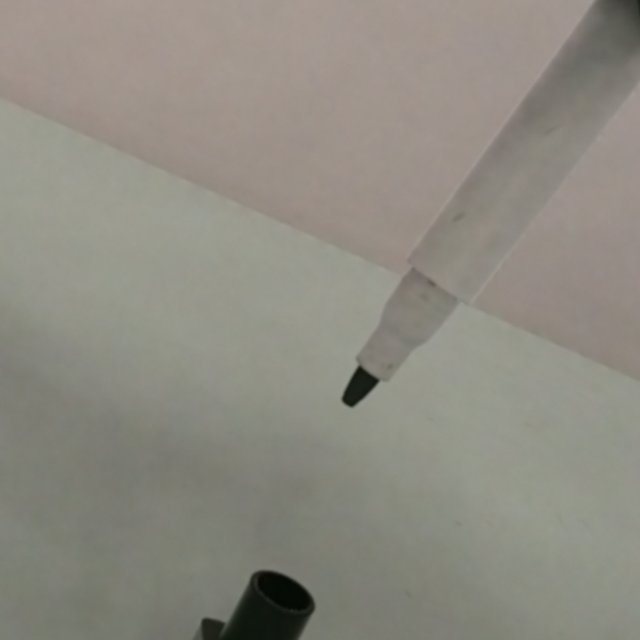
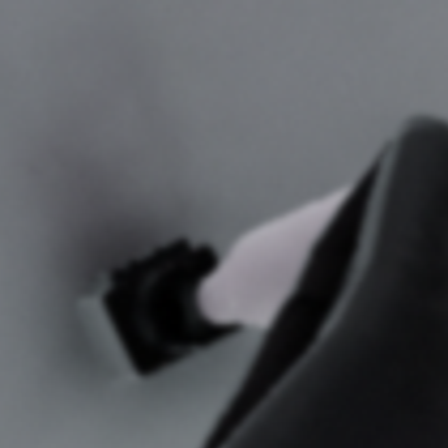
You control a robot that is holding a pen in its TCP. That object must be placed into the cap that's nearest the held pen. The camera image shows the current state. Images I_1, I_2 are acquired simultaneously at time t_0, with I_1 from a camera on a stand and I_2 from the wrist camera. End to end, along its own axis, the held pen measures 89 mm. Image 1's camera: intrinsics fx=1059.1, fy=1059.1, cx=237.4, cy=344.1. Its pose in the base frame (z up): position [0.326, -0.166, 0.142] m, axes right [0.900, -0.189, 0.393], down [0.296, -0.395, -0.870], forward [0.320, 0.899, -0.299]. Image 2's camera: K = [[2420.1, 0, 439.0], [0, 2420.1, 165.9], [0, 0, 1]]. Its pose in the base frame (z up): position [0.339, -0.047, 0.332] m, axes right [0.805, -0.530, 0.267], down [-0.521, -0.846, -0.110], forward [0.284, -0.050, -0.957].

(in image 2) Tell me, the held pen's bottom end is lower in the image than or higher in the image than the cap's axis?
lower
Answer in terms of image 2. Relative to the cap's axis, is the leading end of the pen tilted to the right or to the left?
left
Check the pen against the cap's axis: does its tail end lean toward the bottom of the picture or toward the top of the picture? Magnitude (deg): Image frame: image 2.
up, 4.5 degrees
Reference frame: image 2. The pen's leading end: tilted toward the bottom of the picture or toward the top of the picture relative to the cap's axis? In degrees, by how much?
down, 4.5 degrees
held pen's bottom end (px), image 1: [346, 404]
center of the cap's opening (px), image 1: [283, 591]
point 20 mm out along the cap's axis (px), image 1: [350, 460]
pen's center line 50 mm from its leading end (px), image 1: [617, 40]
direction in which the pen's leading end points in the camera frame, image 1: [-0.55, 0.79, 0.26]
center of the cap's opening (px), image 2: [190, 305]
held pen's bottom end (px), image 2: [203, 305]
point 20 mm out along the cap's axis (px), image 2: [225, 293]
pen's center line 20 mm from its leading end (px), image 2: [279, 275]
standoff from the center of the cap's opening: 26 mm
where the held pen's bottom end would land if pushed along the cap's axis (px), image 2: [160, 319]
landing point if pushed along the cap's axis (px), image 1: [257, 583]
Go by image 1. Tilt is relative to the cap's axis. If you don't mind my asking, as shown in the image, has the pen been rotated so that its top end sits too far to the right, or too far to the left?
Its top end sits 9.9° too far to the right.
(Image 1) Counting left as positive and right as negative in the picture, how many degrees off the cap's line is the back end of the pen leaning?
-9.9°
